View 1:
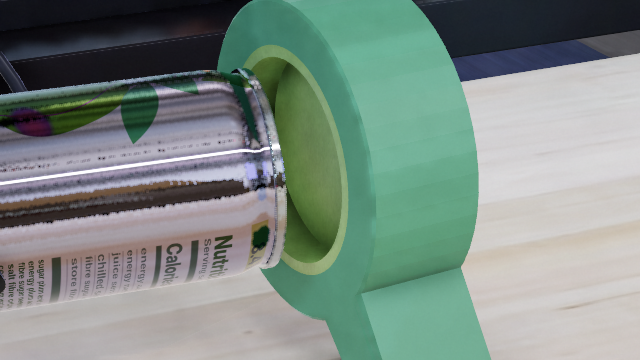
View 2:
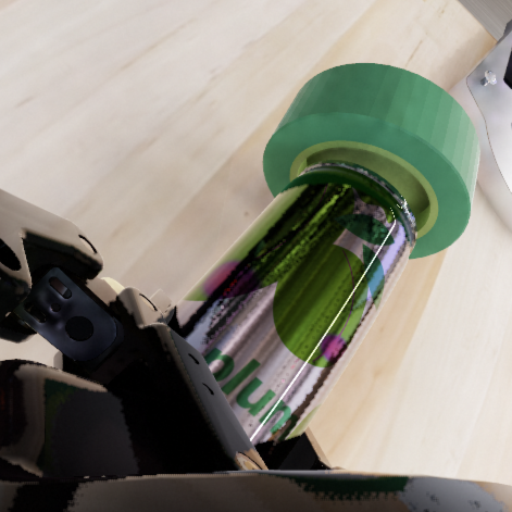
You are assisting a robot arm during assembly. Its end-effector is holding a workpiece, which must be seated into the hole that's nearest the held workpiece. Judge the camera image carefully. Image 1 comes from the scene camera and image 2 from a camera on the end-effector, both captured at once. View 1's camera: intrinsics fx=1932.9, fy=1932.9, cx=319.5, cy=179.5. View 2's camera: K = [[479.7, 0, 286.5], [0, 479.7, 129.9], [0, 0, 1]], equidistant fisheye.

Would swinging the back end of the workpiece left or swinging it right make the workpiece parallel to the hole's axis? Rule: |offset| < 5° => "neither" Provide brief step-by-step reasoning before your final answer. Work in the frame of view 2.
Leading end at (354, 215)
50 mm back along its center line: (282, 313)
If it were straight, that would be at (306, 331)
The difference has a component of 29.0 px left
At about 3.11 px/mm, that's 29.0 / 3.11 = 9.3 mm
Its back end leans asin(9.3 / 50) = 11° that way, so its leading end points right
Answer: Right

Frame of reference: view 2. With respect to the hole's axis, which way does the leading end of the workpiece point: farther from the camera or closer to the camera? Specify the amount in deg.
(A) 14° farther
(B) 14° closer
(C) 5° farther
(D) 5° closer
C
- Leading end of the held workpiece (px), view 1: (258, 167)
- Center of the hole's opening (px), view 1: (288, 160)
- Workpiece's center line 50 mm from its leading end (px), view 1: (65, 194)
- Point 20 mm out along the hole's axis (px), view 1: (219, 176)
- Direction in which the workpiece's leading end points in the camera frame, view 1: [0.95, -0.13, 0.28]
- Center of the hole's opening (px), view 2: (361, 198)
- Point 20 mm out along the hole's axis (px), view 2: (345, 239)
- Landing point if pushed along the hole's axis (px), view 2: (360, 198)
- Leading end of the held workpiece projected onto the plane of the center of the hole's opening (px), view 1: (287, 161)

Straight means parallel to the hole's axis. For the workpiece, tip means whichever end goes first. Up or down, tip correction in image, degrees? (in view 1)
Up 5°

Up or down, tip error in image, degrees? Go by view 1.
Down 5°
